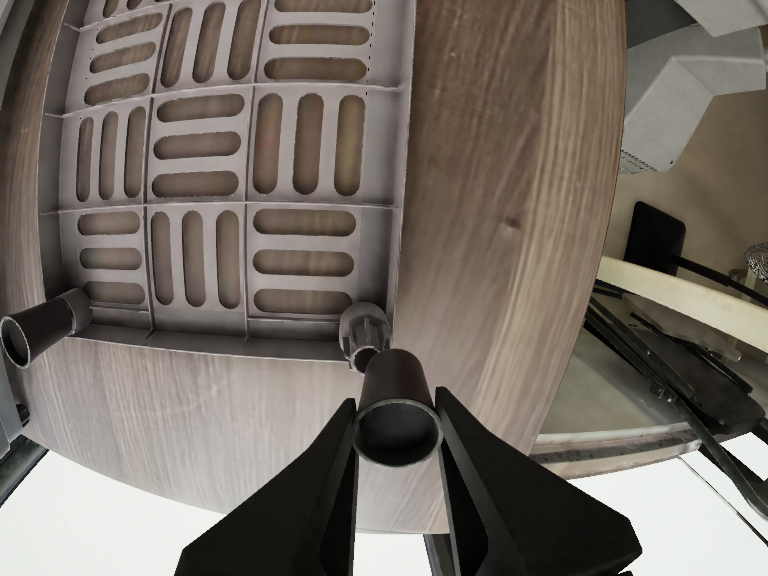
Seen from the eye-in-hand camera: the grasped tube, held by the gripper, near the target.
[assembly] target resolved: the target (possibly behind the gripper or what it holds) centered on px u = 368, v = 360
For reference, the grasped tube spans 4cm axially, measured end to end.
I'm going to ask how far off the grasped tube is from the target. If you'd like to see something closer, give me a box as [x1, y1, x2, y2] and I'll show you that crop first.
[330, 330, 480, 480]
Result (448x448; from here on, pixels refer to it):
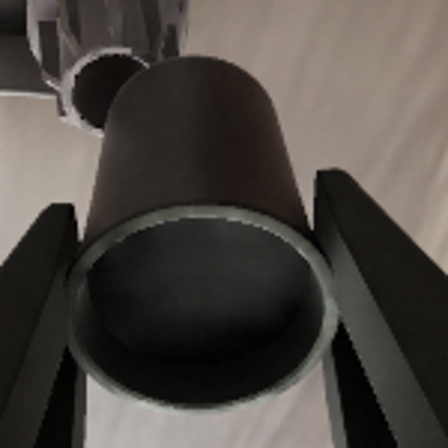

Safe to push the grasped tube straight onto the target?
Not yet. Tilt the grasped tube's rear end 6° right, pivoting on its leading end. Move the grasped tube 9.2 mm left and 5.5 mm closer to the camera. Then slide it straight on.

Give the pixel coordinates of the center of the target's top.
(113, 92)

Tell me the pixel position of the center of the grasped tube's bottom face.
(191, 127)

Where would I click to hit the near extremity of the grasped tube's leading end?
(177, 51)

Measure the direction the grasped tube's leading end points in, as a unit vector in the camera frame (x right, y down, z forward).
[0.00, -0.26, 0.97]

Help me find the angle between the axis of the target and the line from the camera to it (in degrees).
27

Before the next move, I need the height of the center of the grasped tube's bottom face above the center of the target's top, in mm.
3.9

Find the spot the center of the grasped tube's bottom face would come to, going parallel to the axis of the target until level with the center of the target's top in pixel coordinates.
(188, 113)

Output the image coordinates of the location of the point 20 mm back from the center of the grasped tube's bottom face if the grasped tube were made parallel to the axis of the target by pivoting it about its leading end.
(214, 209)
